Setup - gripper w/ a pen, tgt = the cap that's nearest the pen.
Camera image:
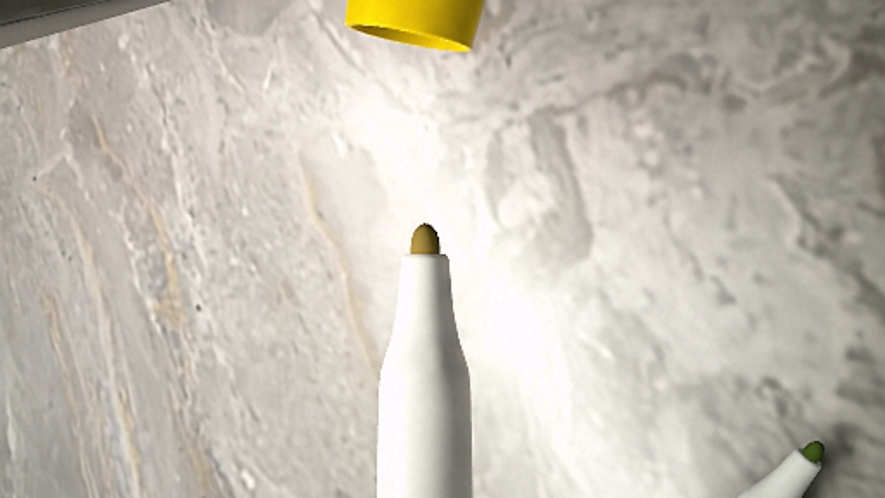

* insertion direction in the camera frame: [0.19, -0.97, -0.14]
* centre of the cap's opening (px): (408, 38)
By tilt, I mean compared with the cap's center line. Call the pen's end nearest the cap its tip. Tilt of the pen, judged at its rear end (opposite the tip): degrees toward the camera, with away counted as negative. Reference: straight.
5°
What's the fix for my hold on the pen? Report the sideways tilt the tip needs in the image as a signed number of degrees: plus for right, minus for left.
11°
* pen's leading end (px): (425, 223)
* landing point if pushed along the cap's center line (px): (460, 48)
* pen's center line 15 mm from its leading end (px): (424, 396)
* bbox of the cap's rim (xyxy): [352, 25, 464, 50]
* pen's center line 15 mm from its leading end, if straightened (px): (392, 390)
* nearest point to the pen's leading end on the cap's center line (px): (374, 213)
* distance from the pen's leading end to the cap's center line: 4.4 mm
